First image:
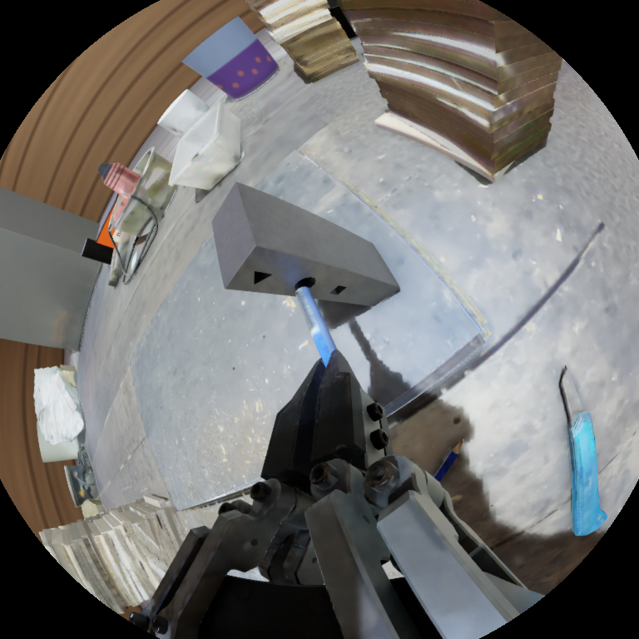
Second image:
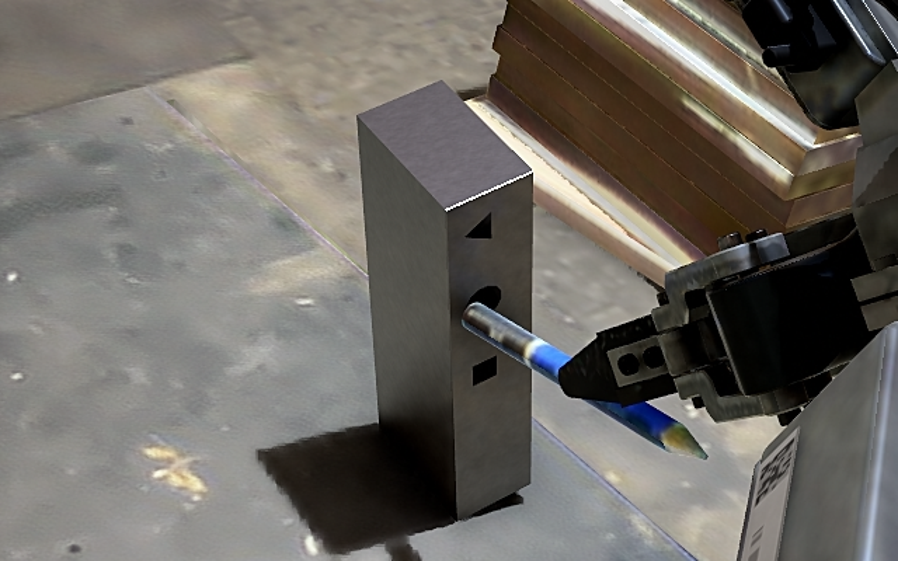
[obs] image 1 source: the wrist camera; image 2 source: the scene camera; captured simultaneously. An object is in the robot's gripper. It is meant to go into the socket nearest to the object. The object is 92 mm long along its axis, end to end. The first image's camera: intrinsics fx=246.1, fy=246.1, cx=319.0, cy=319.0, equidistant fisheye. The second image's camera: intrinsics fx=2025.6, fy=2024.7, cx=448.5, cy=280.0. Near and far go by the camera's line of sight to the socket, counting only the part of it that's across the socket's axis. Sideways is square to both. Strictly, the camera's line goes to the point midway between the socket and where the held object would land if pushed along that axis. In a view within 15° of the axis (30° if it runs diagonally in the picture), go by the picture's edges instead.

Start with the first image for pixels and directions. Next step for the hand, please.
Tilt the object's back end 14° further from the camera, pivoting on its leading end. Shift the object 3.0 mm to the right and 3.8 mm nearer to the camera. Then guide it straight in.
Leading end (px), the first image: (302, 292)
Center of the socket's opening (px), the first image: (305, 284)
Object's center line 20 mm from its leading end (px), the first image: (314, 320)
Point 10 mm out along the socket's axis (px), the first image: (312, 299)
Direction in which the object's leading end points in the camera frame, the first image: [-0.34, -0.75, 0.56]
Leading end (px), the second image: (473, 315)
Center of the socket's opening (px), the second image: (483, 302)
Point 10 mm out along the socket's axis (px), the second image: (502, 323)
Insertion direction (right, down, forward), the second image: [-0.53, -0.59, 0.61]
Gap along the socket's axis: 1.7 mm
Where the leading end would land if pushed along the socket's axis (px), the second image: (469, 311)
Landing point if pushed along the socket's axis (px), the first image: (301, 289)
